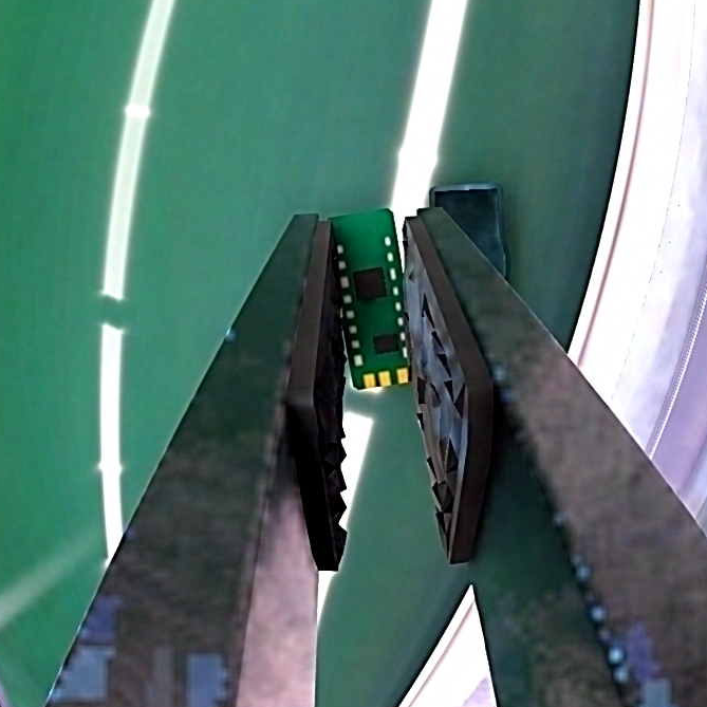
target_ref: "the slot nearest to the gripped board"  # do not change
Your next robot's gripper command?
Swing the gripped board's tail end 14° left and 3° down in the image, pivoting on its leading end. Shift the gripped board 14.8 mm right and 2.4 mm up in the image. Then slide it straight in.

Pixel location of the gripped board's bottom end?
(372, 300)

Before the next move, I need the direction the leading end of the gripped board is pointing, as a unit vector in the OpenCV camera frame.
[0.00, -0.03, 1.00]

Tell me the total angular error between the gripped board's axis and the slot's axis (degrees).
15
